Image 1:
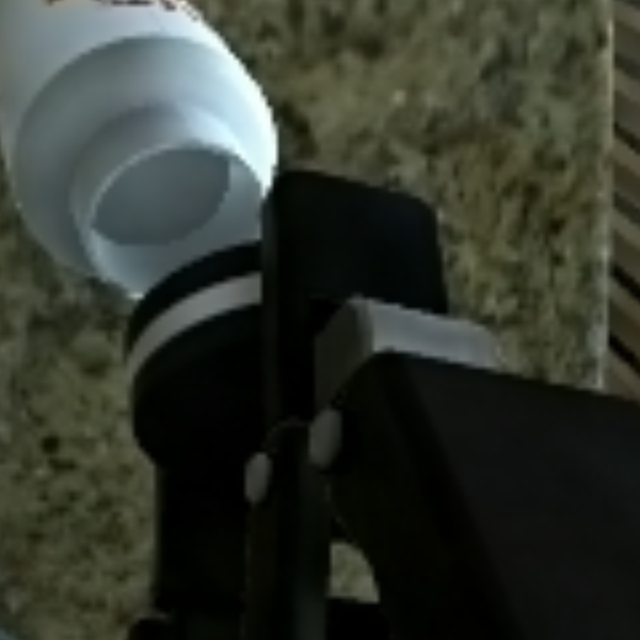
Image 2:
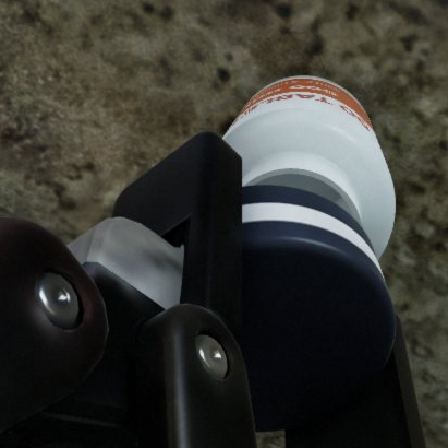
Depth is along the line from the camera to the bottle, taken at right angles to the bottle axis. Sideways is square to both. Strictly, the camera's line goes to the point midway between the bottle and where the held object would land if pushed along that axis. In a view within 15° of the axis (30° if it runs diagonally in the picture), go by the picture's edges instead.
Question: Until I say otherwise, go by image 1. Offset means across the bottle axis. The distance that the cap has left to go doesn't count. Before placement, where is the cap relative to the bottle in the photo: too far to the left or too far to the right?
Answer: It's too far to the right.
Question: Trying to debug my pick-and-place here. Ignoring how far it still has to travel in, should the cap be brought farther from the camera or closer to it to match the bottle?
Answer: Farther
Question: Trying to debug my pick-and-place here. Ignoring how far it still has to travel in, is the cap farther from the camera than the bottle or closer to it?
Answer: Closer
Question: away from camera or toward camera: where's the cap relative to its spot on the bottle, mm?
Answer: toward camera, 5 mm
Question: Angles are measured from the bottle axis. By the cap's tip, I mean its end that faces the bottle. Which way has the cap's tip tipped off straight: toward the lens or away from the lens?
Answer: Toward the lens, by 13.7°.
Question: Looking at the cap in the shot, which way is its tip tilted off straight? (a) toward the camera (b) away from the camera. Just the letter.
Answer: a
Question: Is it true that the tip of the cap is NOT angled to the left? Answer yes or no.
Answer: yes
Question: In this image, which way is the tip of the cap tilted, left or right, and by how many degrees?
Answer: Right, 14.9 degrees
